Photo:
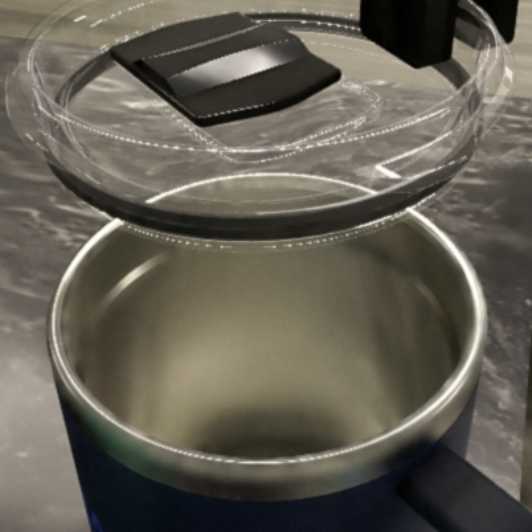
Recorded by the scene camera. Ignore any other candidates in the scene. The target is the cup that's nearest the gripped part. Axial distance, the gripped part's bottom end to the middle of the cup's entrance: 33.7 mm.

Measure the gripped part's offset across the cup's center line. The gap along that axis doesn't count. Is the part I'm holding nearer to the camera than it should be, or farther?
It's farther than it should be.
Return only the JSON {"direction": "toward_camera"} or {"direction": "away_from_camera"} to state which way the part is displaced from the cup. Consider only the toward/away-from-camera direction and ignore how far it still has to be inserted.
{"direction": "away_from_camera"}
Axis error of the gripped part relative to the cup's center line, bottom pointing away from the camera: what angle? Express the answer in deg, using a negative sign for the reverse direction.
-1
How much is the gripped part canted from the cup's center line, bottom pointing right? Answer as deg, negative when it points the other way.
+1
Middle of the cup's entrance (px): [266, 289]
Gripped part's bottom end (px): [262, 124]
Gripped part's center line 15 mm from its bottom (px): [258, 52]
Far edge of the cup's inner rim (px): [263, 176]
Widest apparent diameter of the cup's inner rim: 411 px
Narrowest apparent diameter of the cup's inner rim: 279 px
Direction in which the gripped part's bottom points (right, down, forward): [0.04, 0.82, 0.57]
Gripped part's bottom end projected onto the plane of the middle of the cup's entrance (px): [266, 260]
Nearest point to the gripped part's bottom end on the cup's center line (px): [262, 149]
